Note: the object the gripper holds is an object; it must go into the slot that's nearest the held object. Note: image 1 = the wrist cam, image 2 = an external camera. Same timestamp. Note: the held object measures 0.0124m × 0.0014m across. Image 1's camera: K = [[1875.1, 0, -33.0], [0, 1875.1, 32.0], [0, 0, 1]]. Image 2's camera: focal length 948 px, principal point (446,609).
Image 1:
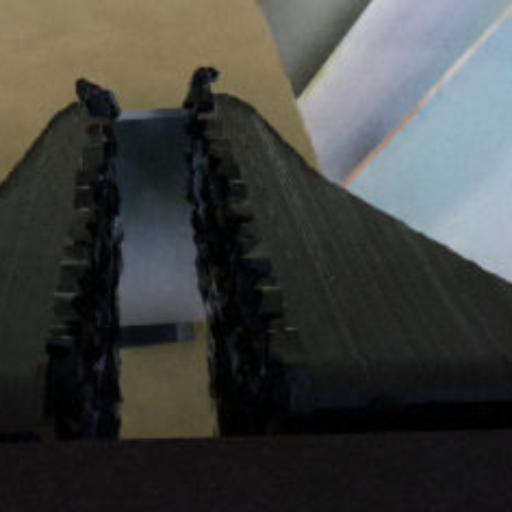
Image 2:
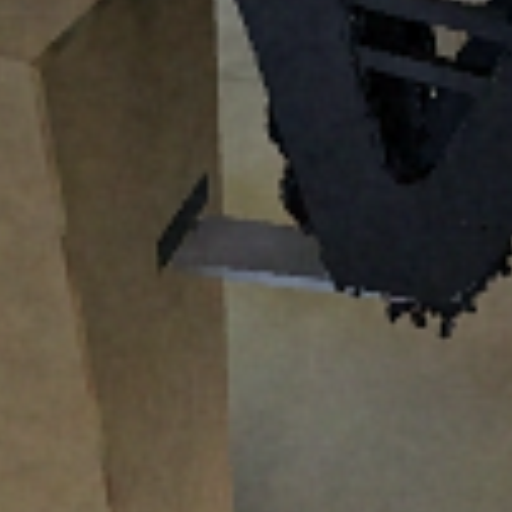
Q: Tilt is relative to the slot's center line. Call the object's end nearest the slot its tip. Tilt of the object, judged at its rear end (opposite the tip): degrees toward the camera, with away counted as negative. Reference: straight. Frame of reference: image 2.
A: 3°

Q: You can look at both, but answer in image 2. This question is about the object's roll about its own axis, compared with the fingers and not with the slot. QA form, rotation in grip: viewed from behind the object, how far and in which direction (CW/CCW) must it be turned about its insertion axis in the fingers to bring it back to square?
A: 2° CW

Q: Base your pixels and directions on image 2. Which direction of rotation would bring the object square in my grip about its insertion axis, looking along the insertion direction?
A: Clockwise

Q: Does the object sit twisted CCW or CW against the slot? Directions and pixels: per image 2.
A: It sits twisted 4° CW.

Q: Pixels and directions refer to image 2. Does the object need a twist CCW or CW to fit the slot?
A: It needs a 4° twist CCW.

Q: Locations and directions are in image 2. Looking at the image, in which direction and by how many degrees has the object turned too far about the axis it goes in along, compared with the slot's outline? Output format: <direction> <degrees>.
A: clockwise 4

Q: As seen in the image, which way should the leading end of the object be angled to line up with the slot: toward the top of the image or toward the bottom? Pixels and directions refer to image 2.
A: top

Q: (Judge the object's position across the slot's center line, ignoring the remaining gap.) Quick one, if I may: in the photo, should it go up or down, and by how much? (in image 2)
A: Up, 2.3 mm

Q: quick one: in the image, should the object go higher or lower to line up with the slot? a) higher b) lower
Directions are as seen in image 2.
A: a

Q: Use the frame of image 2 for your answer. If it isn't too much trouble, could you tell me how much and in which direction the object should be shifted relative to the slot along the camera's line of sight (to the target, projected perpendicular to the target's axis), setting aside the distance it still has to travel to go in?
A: 4.8 mm away from the camera

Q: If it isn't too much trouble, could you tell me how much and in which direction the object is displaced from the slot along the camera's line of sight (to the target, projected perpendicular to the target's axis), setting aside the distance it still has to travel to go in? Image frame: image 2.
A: 4.8 mm toward the camera

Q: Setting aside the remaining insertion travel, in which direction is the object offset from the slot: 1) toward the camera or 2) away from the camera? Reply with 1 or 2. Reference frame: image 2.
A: 1
